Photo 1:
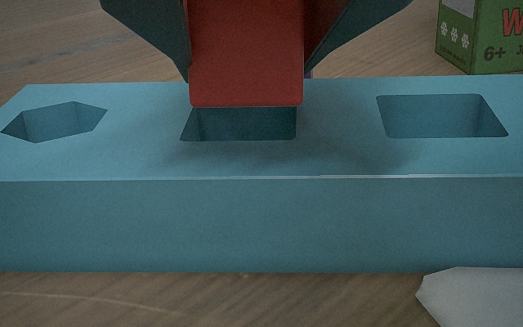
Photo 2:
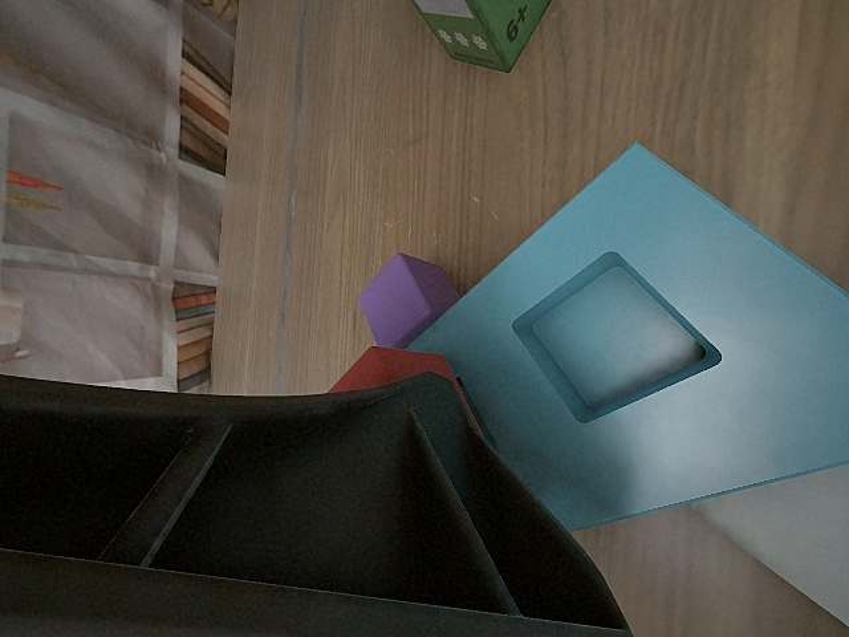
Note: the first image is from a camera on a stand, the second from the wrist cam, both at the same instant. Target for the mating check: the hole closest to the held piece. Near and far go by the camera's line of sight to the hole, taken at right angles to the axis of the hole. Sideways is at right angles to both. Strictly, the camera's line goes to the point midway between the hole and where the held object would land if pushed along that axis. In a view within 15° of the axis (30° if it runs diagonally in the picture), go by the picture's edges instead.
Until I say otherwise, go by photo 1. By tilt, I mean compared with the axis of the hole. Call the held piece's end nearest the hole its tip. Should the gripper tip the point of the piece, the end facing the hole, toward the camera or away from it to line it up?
Away from it
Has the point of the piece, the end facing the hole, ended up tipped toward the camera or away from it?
Toward the camera
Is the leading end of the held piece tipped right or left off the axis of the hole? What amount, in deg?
Left, 2°
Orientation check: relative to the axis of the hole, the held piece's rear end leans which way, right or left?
Right
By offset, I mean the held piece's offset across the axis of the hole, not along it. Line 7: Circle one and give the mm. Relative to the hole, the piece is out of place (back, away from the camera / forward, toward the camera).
Back, away from the camera, 6 mm
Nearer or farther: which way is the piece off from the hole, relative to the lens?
Farther
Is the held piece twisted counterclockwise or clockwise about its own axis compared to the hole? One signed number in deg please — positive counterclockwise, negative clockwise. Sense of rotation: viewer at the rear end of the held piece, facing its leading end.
2
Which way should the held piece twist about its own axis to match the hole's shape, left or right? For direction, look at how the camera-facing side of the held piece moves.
Left
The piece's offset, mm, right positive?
3 mm
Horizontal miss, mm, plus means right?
3 mm
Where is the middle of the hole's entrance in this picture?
(241, 117)
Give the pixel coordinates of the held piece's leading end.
(248, 95)
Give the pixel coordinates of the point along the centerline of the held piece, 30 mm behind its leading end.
(246, 17)
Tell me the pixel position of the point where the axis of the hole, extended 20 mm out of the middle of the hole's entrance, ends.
(238, 68)
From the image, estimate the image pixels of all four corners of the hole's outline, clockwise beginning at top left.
(196, 98), (297, 96), (295, 140), (178, 141)
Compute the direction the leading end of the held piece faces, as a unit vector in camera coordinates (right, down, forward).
[0.02, 0.95, 0.32]
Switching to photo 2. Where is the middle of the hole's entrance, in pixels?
(443, 429)
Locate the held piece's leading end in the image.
(432, 416)
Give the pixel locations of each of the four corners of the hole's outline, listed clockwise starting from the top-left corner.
(398, 406), (453, 365), (505, 459), (434, 491)
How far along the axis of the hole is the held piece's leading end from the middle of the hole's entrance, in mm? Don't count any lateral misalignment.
6 mm
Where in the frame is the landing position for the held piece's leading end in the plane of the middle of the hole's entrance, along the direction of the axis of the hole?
(441, 413)
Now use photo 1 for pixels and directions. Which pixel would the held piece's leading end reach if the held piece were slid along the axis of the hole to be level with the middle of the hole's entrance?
(249, 111)
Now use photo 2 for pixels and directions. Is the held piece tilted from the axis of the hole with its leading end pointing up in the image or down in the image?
Down
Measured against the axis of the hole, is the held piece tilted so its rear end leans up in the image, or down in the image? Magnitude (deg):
Up, 8°
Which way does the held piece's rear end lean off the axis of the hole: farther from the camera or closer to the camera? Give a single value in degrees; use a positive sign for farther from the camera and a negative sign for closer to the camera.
0
